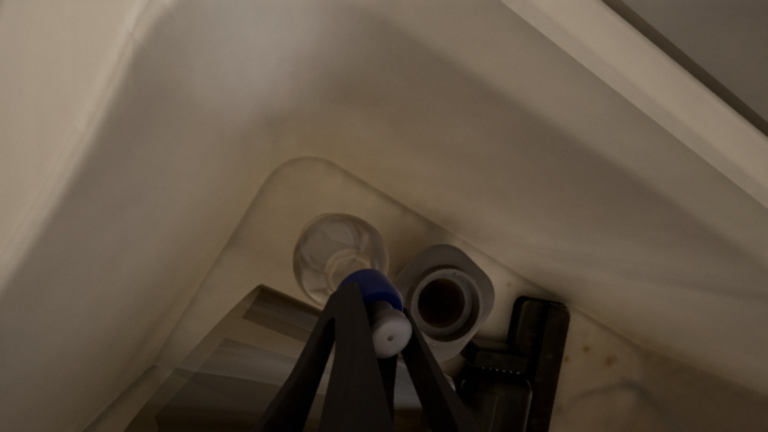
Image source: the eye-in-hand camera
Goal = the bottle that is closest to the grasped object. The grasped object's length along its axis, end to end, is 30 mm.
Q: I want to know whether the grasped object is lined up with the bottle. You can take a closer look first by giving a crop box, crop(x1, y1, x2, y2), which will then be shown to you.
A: crop(300, 220, 430, 350)
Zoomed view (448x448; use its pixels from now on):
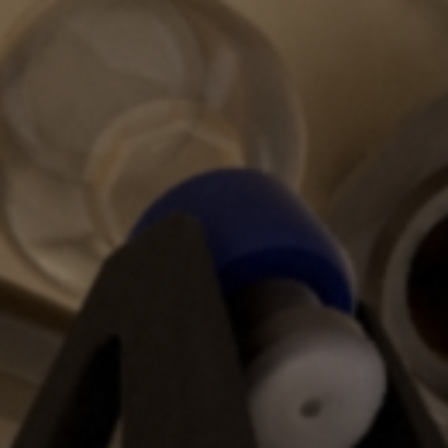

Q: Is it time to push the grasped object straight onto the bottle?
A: Not yet. Swing the grasped object's rear end 11 deg left and 18 deg toward the top of the picture, pivoting on its leading end. Shift the grasped object 4.3 mm left and 6.7 mm toward the top of the picture. Then guide it straight on.
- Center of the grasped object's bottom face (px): [219, 261]
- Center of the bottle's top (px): [178, 198]
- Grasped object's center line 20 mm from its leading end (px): [276, 352]
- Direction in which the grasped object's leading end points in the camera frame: [-0.37, -0.31, 0.87]
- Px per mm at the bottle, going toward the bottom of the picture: 7.5
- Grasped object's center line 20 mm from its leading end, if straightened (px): [246, 303]
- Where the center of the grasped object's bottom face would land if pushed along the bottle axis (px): [210, 247]
